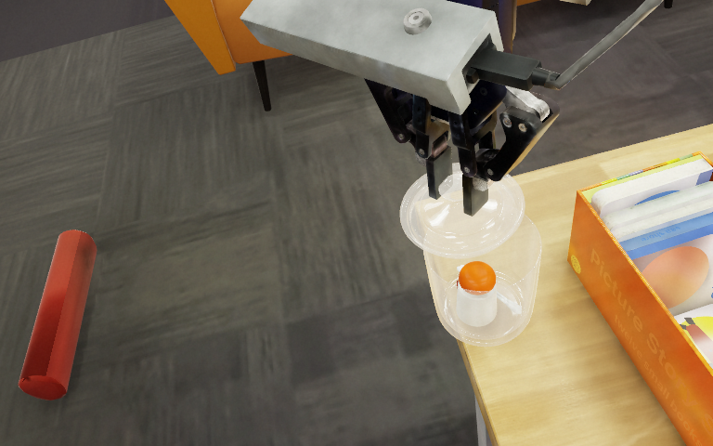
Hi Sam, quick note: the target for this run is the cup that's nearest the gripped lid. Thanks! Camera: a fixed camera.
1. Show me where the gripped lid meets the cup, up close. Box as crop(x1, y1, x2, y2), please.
crop(350, 100, 580, 330)
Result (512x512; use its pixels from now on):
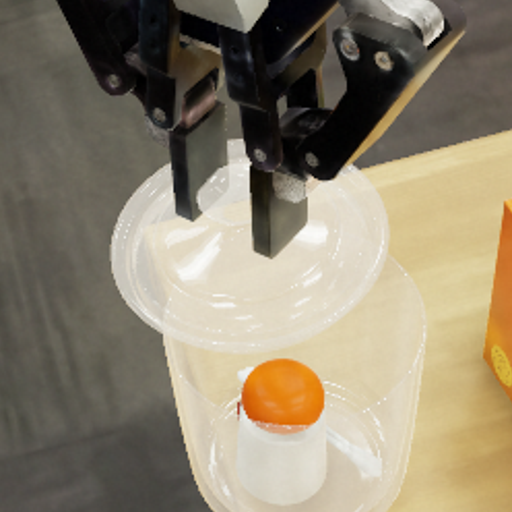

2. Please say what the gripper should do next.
Swing the gripped lid's top 4 deg to the right, pivoting on its leading end. Move the gripped lid 13.2 mm to the right and 16.2 mm toward the viewer. Then guide it straight in.

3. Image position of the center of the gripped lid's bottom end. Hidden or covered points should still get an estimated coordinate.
(249, 256)

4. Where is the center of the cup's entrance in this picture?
(291, 320)

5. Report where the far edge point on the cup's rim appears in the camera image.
(285, 226)

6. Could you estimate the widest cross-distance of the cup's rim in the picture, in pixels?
255 px

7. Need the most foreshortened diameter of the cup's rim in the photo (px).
195 px

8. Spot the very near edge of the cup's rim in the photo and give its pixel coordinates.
(299, 425)

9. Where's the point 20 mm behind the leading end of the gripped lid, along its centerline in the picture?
(242, 218)

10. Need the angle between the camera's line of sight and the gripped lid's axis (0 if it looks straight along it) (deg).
40 deg

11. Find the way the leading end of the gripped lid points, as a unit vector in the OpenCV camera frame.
[0.24, 0.63, 0.74]

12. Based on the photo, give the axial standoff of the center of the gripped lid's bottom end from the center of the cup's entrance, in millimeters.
15.8 mm

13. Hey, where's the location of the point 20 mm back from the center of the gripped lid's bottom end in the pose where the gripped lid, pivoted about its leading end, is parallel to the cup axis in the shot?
(246, 217)

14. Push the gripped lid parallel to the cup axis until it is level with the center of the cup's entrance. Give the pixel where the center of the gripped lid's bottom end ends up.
(251, 286)
